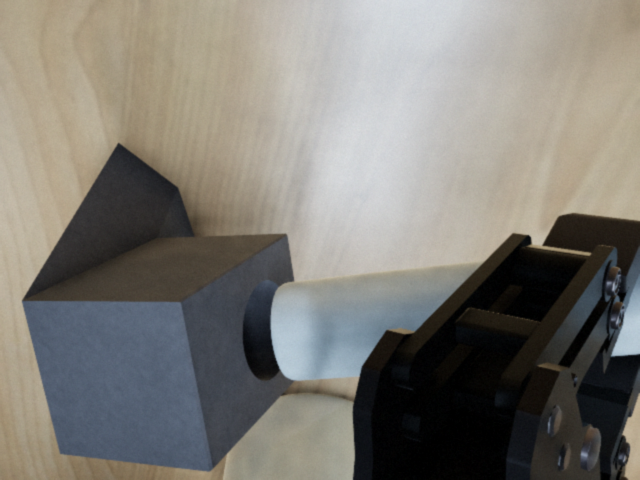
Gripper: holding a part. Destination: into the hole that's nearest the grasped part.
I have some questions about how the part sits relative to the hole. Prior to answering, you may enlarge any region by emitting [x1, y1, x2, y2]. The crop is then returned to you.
[160, 190, 440, 470]
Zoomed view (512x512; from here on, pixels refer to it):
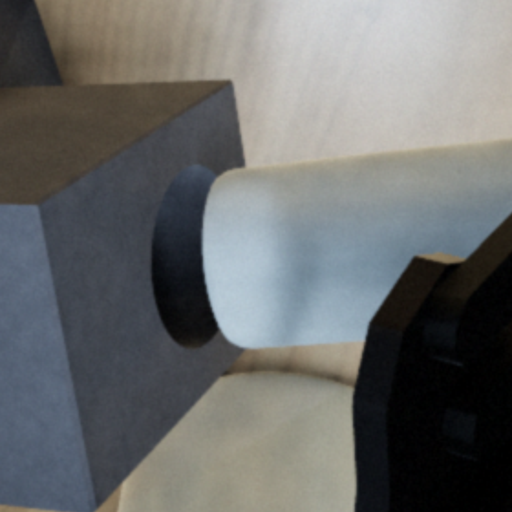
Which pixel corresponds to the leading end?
(230, 259)
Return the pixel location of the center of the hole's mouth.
(197, 256)
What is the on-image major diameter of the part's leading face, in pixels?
178
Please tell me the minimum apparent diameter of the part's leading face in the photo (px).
59
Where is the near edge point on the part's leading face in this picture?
(198, 257)
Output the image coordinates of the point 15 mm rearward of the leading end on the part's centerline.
(336, 249)
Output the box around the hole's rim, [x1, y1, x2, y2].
[151, 165, 237, 348]
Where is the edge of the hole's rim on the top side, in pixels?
(200, 165)
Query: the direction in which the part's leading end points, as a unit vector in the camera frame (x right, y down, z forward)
[-0.95, 0.12, 0.28]
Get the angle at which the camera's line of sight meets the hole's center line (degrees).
62
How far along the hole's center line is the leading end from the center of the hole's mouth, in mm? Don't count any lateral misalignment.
10 mm
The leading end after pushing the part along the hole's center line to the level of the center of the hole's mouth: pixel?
(168, 257)
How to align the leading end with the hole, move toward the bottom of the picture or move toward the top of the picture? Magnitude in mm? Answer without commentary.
0 mm
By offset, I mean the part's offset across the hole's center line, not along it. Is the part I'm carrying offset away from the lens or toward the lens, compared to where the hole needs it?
It's offset toward the lens.
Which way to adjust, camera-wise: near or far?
Far.
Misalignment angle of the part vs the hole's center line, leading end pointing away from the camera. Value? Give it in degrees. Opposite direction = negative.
-7
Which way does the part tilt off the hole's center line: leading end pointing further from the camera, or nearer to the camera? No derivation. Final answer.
nearer
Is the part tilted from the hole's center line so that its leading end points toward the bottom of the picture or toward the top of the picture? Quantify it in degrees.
6° down
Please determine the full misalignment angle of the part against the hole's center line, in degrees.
9
